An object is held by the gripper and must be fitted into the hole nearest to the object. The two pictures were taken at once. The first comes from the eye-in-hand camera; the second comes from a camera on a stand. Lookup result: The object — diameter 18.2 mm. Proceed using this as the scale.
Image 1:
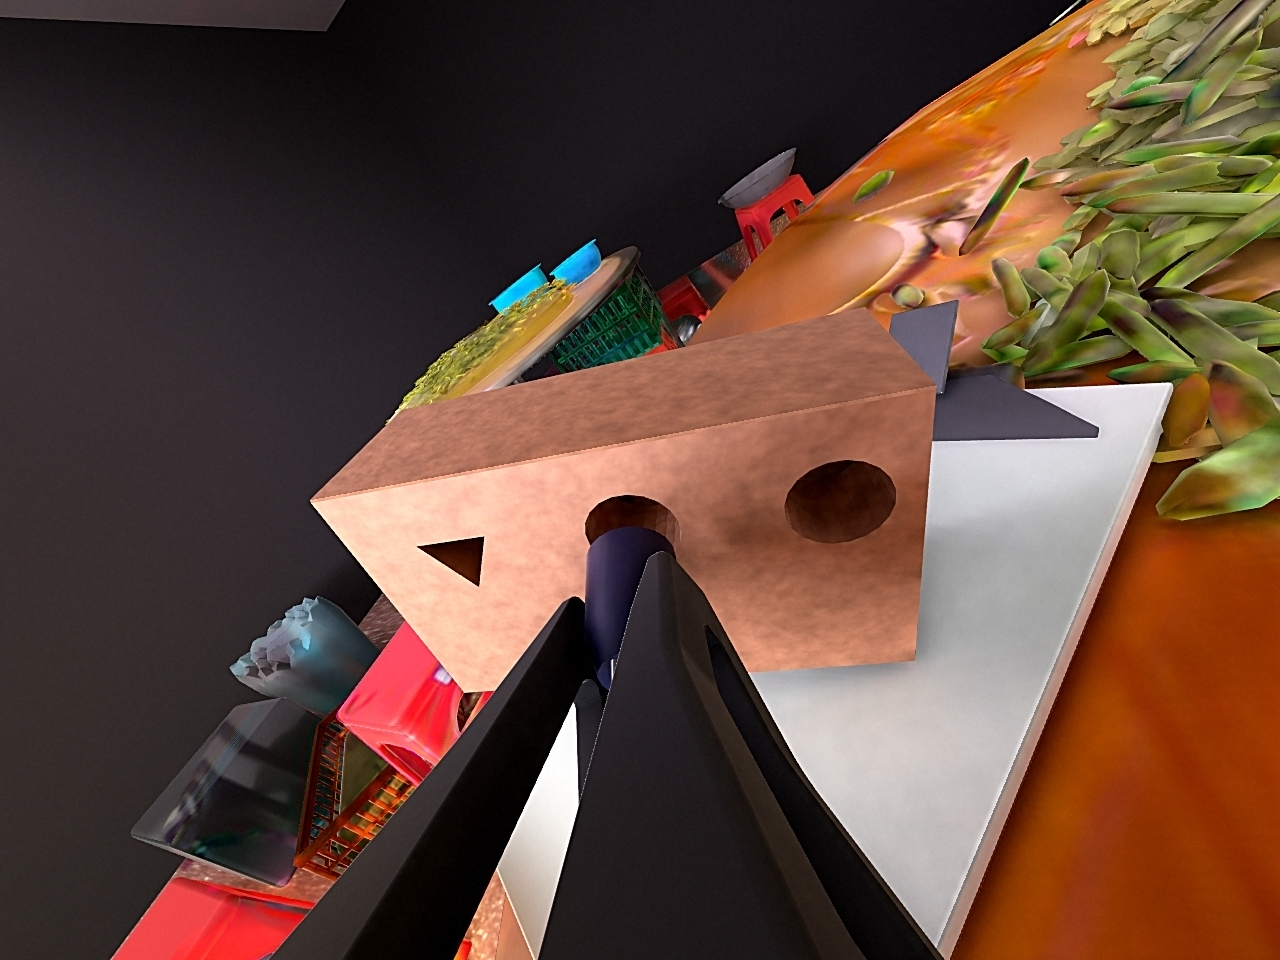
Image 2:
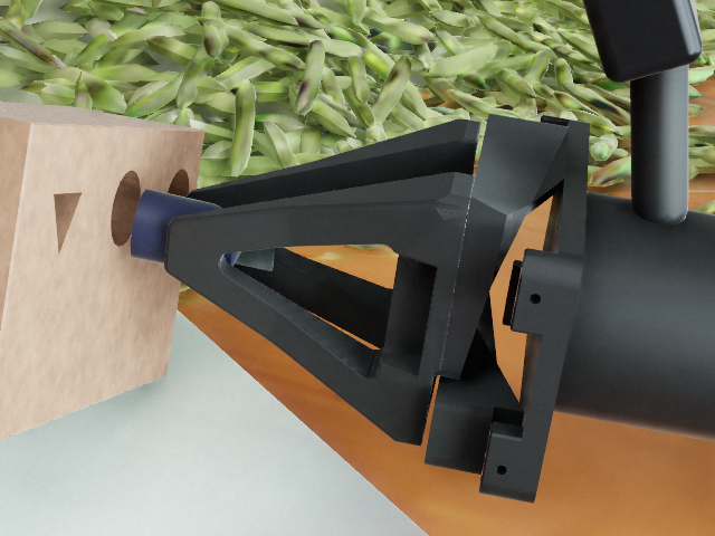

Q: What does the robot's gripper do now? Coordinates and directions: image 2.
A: Tilt the object's tail end 8 degrees toward the camera, pivoting on its leading end. Move the object 3.1 mm up in the image. Then push it straight in.
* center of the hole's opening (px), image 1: (632, 533)
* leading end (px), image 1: (630, 560)
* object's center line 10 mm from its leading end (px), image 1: (633, 598)
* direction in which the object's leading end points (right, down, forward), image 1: [-0.06, -0.59, 0.81]
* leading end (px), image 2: (140, 223)
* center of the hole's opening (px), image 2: (125, 208)
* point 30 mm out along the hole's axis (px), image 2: (234, 229)
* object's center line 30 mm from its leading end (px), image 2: (252, 247)
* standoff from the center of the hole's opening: 4.8 mm
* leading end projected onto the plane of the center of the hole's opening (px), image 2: (123, 220)
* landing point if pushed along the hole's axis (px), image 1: (633, 544)
